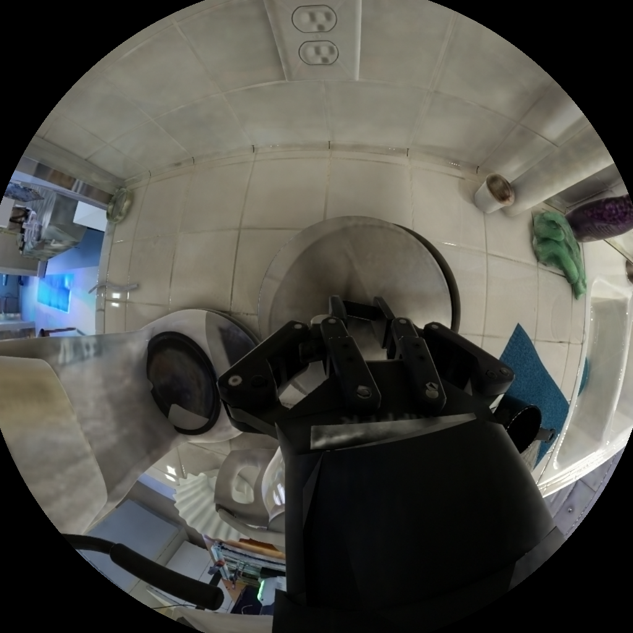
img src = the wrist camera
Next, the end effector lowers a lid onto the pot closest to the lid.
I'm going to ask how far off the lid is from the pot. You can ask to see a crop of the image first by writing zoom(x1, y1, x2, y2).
zoom(120, 80, 510, 470)
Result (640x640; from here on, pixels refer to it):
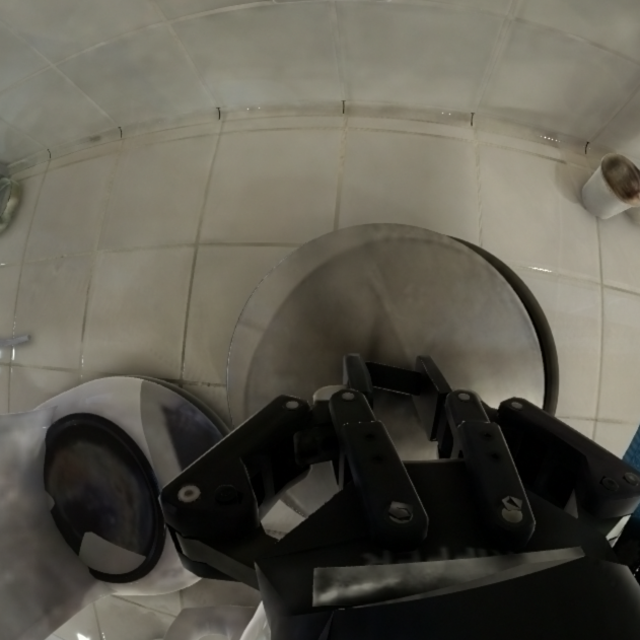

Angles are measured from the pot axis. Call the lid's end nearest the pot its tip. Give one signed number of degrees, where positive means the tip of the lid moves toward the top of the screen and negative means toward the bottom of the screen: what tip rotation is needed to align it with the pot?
2

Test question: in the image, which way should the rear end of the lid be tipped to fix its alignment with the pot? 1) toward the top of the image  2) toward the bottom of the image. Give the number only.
2

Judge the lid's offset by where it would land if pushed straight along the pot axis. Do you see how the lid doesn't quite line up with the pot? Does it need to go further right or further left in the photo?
It needs to go further right.

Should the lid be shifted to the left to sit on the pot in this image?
No

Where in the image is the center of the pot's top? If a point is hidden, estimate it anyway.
(425, 379)

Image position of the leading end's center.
(388, 381)

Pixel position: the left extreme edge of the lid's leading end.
(226, 381)

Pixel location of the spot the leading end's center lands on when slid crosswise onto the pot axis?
(429, 379)

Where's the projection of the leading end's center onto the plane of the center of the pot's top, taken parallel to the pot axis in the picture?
(386, 380)

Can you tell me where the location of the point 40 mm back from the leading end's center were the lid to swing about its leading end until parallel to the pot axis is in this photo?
(394, 381)
